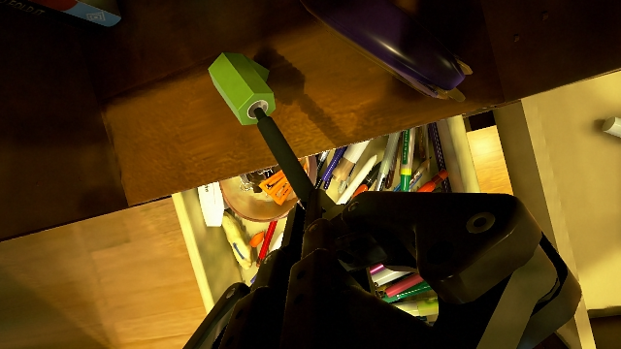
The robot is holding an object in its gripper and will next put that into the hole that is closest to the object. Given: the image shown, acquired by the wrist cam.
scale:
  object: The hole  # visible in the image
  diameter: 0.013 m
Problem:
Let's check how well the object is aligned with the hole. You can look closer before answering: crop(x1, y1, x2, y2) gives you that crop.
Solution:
crop(230, 60, 330, 160)
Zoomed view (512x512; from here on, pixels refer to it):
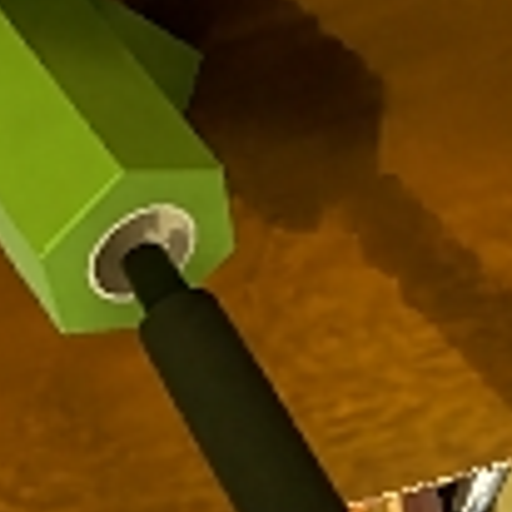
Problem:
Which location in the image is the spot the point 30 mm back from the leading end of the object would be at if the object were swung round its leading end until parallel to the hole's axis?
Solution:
(273, 434)
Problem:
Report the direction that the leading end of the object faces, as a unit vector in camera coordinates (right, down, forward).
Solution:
[-0.48, -0.78, 0.39]
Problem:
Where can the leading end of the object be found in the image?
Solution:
(142, 258)
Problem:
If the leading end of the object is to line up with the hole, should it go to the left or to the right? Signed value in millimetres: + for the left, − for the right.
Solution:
-0.4
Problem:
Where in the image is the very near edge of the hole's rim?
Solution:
(121, 224)
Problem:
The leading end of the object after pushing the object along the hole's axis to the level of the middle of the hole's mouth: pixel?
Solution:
(140, 255)
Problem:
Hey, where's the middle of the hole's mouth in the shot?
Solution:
(142, 254)
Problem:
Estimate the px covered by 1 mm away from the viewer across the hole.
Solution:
5.4
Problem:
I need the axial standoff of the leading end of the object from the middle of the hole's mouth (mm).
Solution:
0.5 mm
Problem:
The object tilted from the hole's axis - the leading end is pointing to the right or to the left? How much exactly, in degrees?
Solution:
Right, 5.0°
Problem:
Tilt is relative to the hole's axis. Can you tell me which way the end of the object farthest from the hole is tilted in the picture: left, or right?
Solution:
Left
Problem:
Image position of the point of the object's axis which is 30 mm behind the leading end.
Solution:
(254, 448)
